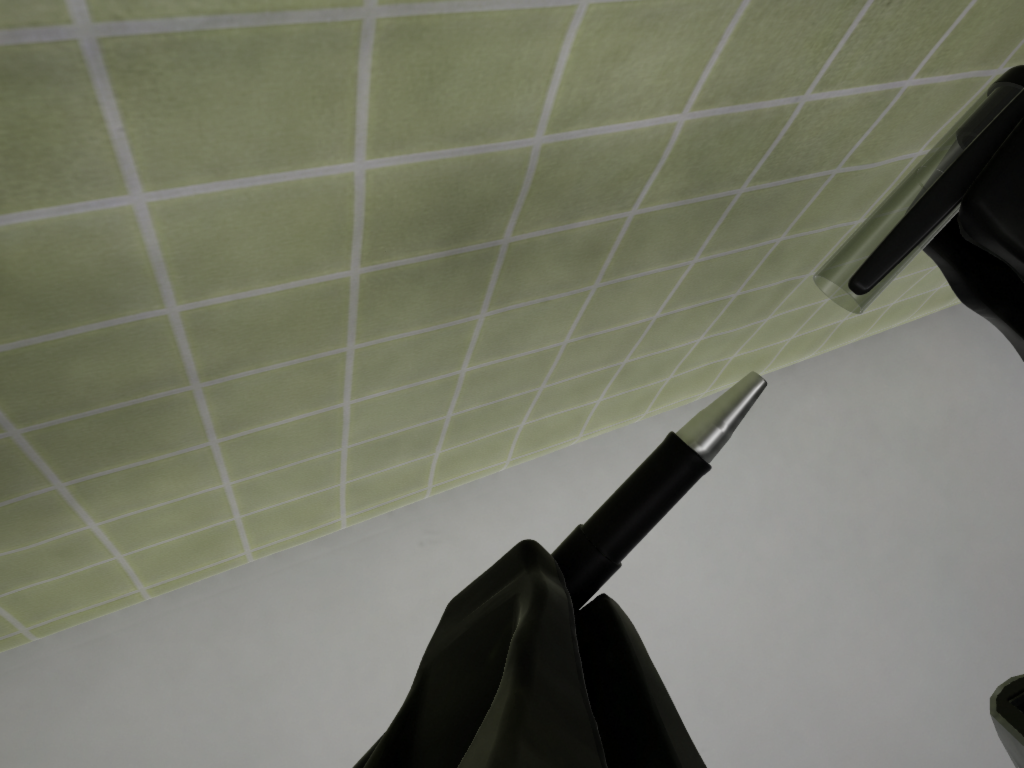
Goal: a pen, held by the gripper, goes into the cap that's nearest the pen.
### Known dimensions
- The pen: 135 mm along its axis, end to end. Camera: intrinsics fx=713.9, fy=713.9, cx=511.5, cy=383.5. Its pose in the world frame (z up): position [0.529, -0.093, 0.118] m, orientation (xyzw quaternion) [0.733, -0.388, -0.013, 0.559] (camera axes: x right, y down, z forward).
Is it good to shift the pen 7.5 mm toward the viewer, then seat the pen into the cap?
Not yet. That move goes the wrong way. Shift the pen 7.5 mm away from the viewer. Then guide it straight in.

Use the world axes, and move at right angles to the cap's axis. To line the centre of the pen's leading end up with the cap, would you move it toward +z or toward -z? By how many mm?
-z, 1.5 mm

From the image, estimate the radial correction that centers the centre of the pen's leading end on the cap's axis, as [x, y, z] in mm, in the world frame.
[-2.3, -7.0, -1.5]

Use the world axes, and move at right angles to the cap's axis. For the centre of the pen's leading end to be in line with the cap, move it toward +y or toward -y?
-y

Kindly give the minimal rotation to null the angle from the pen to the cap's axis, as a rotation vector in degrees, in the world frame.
[0, 0, 0]

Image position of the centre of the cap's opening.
(836, 294)

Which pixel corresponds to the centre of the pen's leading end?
(760, 377)

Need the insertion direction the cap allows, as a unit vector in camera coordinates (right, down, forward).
[0.66, -0.74, -0.12]

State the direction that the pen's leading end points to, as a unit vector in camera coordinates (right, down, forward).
[0.67, -0.74, -0.11]

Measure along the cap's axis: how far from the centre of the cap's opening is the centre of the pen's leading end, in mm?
18.8 mm

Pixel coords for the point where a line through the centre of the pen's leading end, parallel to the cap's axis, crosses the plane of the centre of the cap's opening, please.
(846, 285)
